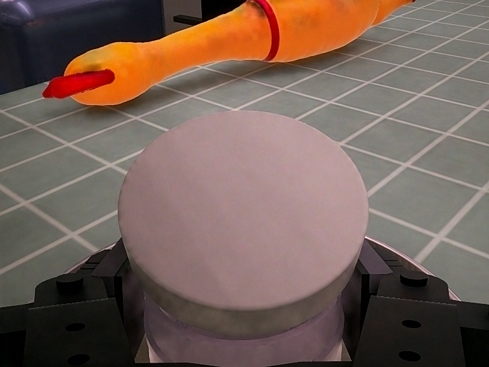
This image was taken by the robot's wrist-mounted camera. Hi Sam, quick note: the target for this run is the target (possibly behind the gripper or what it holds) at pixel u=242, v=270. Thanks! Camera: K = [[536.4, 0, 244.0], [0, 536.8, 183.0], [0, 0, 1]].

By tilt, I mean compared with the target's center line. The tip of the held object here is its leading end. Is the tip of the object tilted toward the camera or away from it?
away
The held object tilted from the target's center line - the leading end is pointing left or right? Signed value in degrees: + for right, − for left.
-1
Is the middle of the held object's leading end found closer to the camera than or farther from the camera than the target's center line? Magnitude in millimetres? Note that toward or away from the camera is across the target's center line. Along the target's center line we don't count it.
Farther, 4 mm
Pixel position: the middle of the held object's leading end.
(243, 225)
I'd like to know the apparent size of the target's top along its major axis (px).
199 px
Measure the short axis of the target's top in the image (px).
129 px
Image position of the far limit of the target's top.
(241, 216)
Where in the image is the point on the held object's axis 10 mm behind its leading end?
(243, 198)
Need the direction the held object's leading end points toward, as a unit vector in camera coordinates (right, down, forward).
[0.00, 0.64, 0.77]
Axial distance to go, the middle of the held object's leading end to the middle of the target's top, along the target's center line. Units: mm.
10 mm
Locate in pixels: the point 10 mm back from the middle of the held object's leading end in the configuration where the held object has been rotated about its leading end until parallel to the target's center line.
(242, 188)
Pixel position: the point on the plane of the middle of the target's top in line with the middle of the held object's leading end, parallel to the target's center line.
(244, 259)
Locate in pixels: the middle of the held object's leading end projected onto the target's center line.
(241, 236)
